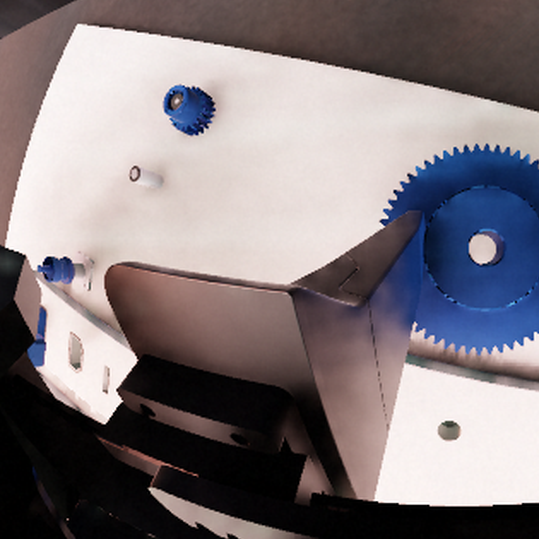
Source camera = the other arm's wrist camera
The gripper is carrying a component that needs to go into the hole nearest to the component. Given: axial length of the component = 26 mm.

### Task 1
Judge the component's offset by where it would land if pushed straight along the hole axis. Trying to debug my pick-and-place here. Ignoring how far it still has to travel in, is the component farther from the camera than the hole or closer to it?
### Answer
Farther
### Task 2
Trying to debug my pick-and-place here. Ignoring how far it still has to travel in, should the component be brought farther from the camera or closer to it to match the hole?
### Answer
Closer
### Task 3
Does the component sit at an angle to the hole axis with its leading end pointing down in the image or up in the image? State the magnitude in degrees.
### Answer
down, 3.7 deg
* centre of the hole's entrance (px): (75, 354)
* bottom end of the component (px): (41, 351)
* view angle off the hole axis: 53.8 deg
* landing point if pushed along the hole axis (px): (69, 347)
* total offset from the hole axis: 6 mm
